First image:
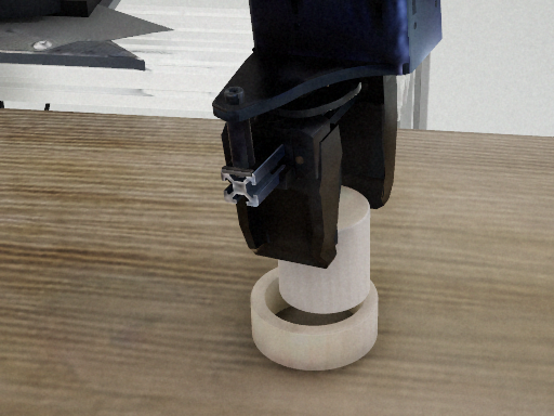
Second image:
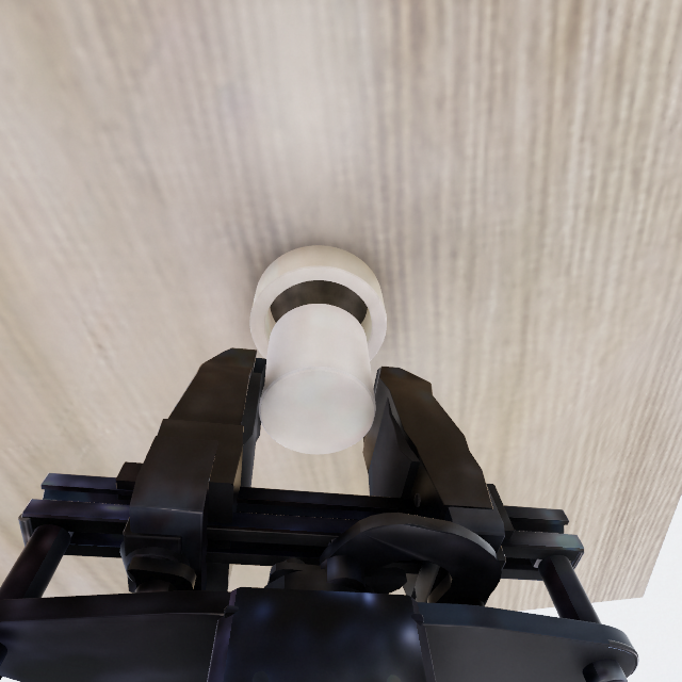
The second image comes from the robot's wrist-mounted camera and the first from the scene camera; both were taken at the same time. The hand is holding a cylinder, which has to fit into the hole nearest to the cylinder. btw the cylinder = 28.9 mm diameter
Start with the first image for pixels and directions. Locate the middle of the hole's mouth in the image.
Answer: (314, 294)
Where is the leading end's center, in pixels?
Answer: (324, 287)
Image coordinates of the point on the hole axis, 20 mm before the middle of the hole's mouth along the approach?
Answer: (313, 242)
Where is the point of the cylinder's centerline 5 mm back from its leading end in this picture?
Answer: (324, 274)
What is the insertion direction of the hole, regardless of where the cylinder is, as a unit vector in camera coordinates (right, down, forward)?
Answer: [0.02, 0.85, 0.53]
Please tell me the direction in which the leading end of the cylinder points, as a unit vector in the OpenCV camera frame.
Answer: [0.04, 0.85, 0.52]
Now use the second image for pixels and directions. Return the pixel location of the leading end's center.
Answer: (318, 345)
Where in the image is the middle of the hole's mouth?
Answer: (318, 328)
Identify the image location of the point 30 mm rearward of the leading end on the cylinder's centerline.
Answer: (317, 414)
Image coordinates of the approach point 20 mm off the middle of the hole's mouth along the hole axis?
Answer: (318, 369)
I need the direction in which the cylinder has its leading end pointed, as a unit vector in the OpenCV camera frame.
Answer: [-0.03, -0.55, 0.83]
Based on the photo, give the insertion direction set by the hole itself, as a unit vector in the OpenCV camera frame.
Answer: [-0.03, -0.56, 0.82]
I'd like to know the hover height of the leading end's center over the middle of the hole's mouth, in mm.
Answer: 4 mm
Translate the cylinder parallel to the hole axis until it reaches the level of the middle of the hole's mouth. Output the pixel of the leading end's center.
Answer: (318, 338)
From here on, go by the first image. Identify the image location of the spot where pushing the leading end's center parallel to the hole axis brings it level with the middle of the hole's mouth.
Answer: (324, 296)
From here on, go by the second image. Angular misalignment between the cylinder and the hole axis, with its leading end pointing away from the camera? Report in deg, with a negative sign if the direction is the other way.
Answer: 1
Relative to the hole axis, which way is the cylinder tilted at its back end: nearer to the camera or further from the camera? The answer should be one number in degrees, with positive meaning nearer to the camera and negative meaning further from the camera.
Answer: 1
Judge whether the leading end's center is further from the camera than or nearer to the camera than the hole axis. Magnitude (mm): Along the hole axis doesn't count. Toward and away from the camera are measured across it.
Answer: further, 4 mm
